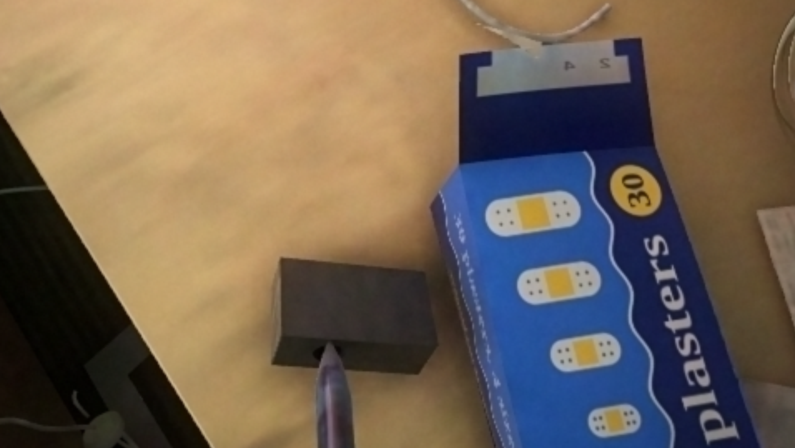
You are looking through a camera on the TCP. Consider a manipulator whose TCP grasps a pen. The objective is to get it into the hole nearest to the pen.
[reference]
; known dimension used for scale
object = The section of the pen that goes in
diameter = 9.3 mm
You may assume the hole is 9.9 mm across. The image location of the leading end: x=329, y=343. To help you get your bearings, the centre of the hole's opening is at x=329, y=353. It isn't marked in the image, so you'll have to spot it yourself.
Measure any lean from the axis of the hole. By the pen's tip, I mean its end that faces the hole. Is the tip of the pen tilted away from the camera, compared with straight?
Yes
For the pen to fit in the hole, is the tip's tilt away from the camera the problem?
Yes
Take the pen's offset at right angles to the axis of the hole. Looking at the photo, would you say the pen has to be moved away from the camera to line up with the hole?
Yes
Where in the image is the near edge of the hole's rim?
x=328, y=345
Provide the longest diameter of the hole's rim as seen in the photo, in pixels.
33
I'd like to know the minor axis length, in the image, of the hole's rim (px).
16
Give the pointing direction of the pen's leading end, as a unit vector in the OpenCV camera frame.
[-0.03, -0.52, 0.85]
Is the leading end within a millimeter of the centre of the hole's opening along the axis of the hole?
Yes
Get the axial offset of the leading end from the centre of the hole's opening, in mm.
1
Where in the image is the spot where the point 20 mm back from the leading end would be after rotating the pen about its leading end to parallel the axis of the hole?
x=334, y=407
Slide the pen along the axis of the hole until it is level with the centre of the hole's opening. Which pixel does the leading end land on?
x=329, y=341
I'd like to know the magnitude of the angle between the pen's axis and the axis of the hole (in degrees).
17
